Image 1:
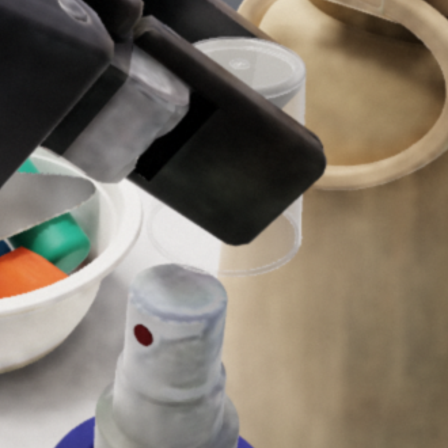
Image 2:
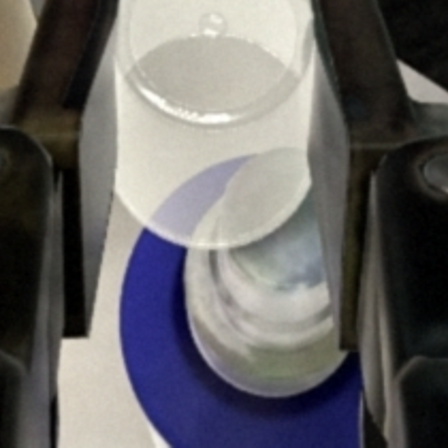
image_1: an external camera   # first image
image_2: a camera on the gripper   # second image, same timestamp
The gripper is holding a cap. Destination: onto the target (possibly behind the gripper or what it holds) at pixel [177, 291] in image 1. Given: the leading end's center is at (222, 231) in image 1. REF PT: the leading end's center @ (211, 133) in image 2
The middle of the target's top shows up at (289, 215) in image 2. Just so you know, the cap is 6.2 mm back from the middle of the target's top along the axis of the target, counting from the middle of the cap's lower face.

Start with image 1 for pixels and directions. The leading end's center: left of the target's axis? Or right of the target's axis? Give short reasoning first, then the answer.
Leading end at (222, 231), target at (177, 291)
Gap along the axis ≈ 6.2 mm
Pushed straight on, it lands at (219, 259)
Its miss has a component of 38.5 px right
Scale that way ≈ 5.64 px/mm
Offset = 38.5 / 5.64 = 6.8 mm
=> Right
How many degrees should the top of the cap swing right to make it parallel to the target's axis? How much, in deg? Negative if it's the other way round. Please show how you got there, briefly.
Leading end at (222, 231)
30 mm back along its center line: (238, 79)
If it were straight, that would be at (240, 79)
The difference has a component of 2.4 px left
At about 6.27 px/mm, that's 2.4 / 6.27 = 0.4 mm
Its top leans asin(0.4 / 30) = 1° that way, so its leading end points right
=> +1
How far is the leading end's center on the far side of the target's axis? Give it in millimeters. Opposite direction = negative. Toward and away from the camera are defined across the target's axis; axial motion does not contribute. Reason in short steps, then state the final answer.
Image 1: leading end at (222, 231), target at (177, 291)
Image 2: leading end at (211, 133), target at (289, 215)
Let g be the gap along the axis, d the offset away from image 1's camera, and s the offset to the right in image 1
s ≈ 6.8 mm
In image 1 it looks 11.5 mm out along the axis: 0.79 g + 0.61 d - 0.02 s = 11.5
In image 2 it looks -11.7 mm across the axis (right is positive): -0.99 d - 0.13 s = -11.7
Solving: g = 6.3 mm, d = 10.9 mm
=> +10.9
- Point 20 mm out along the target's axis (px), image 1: (186, 195)
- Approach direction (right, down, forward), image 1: [0.01, 0.82, 0.58]
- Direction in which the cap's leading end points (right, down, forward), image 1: [0.02, 0.82, 0.58]
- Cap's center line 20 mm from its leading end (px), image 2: (212, 73)
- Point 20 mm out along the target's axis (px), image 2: (300, 164)
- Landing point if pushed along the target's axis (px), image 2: (211, 150)
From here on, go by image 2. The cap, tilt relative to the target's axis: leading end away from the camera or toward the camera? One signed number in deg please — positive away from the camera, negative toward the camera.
+1
